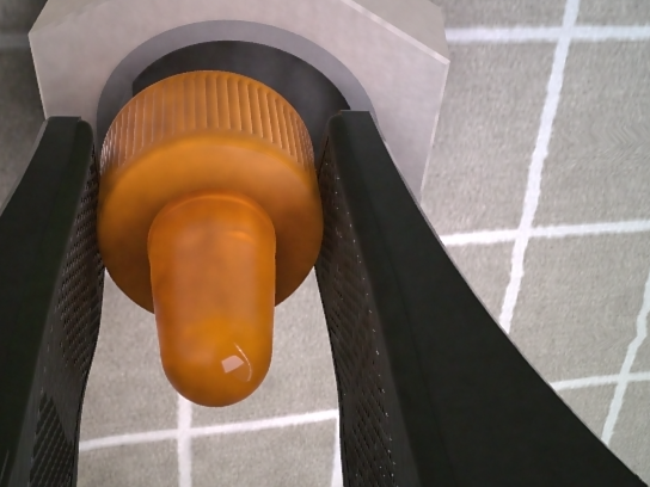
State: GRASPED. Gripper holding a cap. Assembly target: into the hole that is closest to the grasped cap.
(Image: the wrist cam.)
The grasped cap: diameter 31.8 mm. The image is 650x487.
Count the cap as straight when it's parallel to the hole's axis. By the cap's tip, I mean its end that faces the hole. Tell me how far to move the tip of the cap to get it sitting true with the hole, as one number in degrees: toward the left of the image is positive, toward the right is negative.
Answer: -7.1°
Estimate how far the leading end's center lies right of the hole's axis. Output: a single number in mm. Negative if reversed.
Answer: -3.7
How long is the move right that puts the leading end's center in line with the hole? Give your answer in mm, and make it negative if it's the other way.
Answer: 3.7
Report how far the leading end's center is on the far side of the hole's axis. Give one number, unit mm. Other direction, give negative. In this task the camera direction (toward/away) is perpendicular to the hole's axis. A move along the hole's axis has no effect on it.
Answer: 0.8
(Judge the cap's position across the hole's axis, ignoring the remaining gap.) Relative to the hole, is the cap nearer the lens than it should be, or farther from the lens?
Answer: Farther
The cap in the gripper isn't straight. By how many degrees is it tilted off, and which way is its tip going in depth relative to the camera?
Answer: 13.7°, tip away from the camera
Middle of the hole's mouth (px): [237, 145]
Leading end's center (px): [208, 168]
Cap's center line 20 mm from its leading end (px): [213, 240]
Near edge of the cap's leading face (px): [222, 69]
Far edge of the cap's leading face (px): [196, 254]
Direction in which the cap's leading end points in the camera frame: [-0.11, -0.49, 0.87]
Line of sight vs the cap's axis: 28.1°
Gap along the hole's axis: 5.6 mm
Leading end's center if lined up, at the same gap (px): [233, 168]
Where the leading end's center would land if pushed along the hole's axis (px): [213, 144]
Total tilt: 15.4°
